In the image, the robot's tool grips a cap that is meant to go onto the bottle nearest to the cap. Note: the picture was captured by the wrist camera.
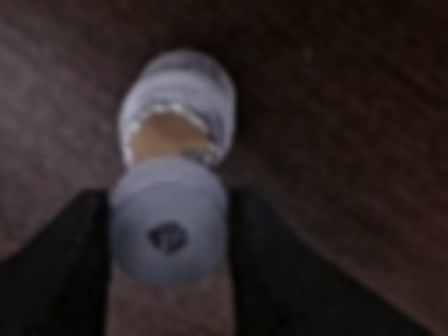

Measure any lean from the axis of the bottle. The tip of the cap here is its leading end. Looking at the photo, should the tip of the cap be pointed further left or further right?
It should be pointed further right.
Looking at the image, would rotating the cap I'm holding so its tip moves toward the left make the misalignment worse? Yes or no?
Yes
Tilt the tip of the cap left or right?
Right
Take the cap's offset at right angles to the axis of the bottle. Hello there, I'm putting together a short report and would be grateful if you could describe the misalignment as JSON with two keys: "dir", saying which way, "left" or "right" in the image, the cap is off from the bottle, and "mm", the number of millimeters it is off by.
{"dir": "right", "mm": 4.0}
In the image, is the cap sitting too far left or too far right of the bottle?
Right
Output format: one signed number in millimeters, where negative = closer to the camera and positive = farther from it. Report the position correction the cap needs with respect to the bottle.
-9.1
